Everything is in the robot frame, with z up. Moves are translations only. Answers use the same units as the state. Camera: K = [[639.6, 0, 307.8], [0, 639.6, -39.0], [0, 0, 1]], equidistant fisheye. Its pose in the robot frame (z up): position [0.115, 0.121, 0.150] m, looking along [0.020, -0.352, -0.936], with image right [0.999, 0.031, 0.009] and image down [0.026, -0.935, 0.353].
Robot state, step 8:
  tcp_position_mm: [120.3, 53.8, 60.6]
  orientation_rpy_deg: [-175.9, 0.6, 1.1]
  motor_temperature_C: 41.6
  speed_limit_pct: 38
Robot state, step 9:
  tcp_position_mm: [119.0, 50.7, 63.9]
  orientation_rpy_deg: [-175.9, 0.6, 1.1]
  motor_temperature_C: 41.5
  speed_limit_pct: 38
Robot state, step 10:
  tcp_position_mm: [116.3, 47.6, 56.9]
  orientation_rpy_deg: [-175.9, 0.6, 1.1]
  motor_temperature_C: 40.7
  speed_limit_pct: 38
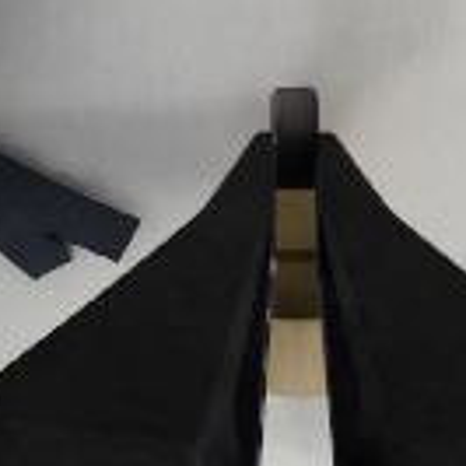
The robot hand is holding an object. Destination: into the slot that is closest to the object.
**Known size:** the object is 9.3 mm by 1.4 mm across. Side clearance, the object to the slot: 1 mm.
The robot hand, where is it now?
[116.3, 47.6, 56.9]
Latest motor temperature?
40.7 C
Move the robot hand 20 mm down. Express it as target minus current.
[0.0, 0.0, -20.0]
